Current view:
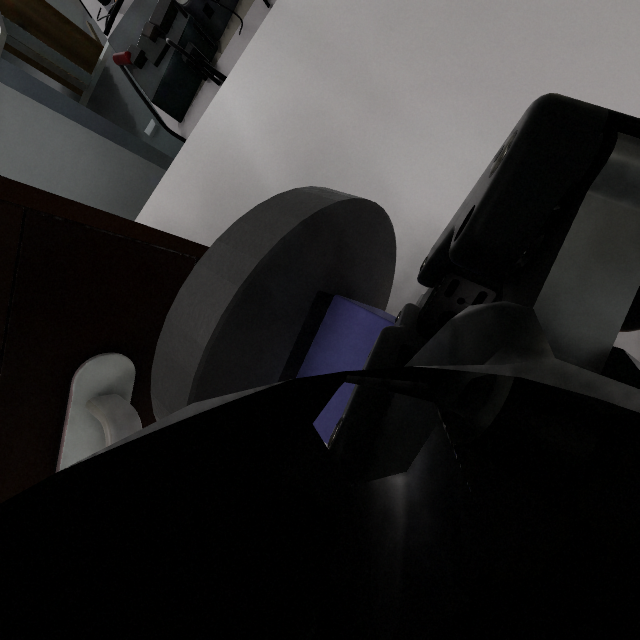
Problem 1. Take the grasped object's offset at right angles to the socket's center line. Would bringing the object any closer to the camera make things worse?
No
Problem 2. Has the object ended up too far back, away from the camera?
Yes
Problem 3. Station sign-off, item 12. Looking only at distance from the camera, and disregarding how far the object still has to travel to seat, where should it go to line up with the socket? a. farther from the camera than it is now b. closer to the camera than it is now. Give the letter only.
b
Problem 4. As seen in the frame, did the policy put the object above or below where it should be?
Above
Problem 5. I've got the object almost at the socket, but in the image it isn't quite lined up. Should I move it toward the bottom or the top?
bottom
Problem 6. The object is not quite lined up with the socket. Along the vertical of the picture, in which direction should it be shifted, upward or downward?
Downward
